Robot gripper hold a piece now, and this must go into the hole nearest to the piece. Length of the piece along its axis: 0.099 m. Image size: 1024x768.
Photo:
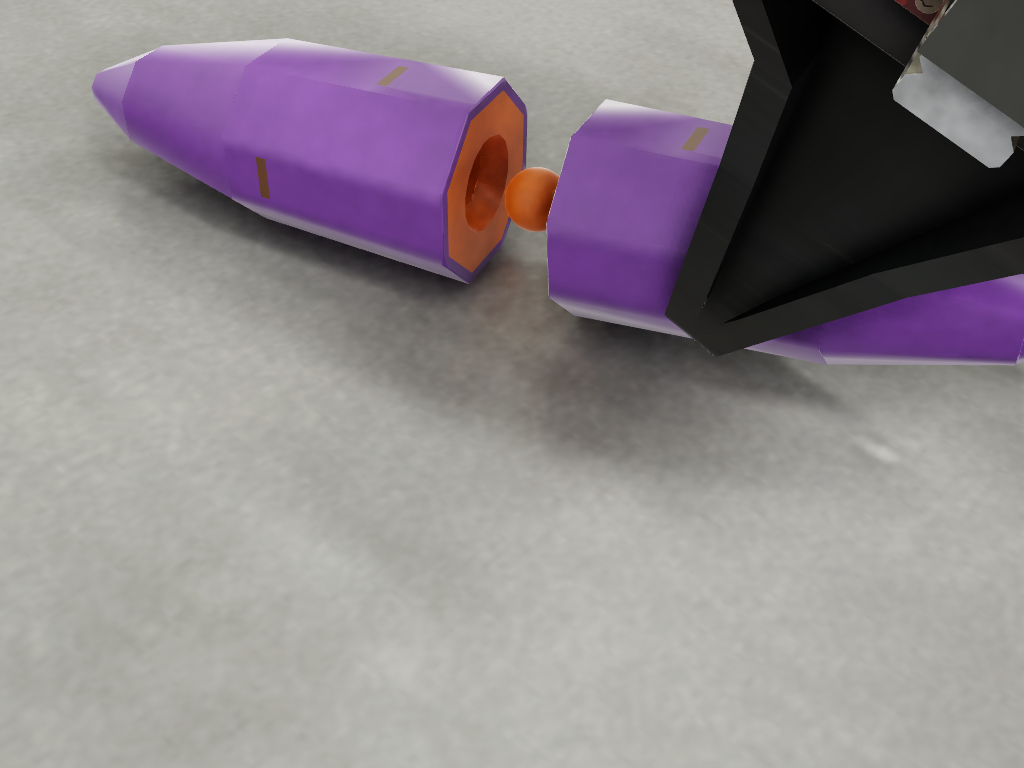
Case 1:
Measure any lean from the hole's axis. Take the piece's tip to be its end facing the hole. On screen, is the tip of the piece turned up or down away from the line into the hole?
down
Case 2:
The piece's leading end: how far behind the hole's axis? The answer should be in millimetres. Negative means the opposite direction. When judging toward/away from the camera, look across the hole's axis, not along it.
-1.5
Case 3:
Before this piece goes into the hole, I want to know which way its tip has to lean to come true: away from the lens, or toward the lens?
Toward the lens
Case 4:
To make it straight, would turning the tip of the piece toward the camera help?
Yes
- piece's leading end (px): (507, 193)
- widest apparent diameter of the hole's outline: 95 px
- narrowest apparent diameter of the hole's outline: 35 px
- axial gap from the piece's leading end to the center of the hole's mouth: 4.9 mm
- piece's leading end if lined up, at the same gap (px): (512, 189)
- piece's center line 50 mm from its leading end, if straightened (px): (790, 269)
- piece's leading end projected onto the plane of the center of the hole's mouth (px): (482, 187)
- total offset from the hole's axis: 1.7 mm
